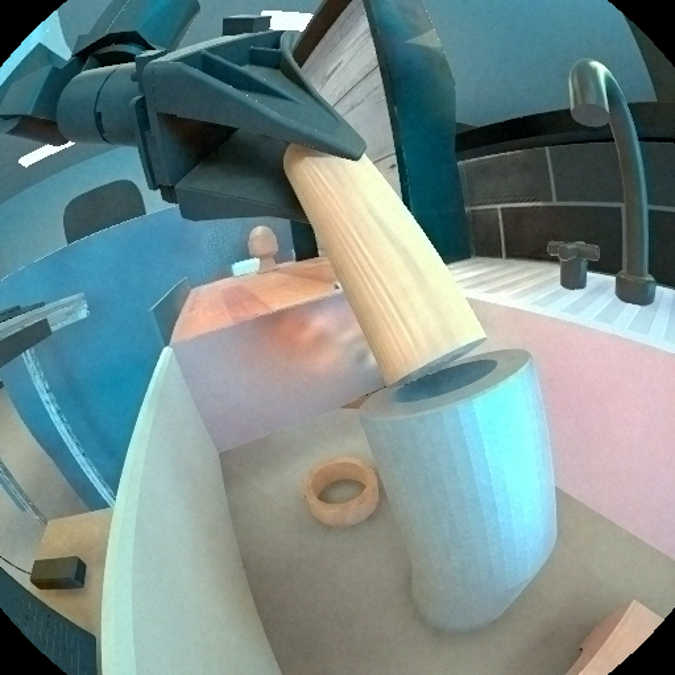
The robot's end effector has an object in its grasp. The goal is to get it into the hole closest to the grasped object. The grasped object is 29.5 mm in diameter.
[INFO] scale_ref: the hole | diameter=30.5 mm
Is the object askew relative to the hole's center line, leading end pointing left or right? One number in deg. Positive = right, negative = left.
+8
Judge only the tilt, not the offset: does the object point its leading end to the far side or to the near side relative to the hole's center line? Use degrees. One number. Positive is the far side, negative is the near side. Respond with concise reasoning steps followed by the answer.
If it were straight, the object would be seen about 81° from end-on
It's seen about 95° from end-on
Its back end leans 95 - 81 = 14° to the far side, so its leading end points to the near side
Final answer: -14
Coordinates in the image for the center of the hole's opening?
(443, 379)
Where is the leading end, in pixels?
(438, 364)
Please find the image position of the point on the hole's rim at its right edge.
(496, 360)
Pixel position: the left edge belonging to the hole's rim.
(390, 396)
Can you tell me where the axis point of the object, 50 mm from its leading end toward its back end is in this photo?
(361, 223)
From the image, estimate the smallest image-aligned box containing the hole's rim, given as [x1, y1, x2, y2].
[389, 359, 497, 402]
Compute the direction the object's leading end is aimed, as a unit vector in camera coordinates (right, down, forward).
[0.38, 0.87, -0.31]
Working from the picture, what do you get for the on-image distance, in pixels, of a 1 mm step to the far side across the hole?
0.8
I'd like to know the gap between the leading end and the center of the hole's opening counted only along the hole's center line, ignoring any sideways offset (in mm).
4.2 mm
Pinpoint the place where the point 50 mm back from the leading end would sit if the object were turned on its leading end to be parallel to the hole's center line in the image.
(373, 196)
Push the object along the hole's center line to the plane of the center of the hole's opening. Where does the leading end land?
(443, 379)
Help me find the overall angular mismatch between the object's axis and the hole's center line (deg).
16 deg
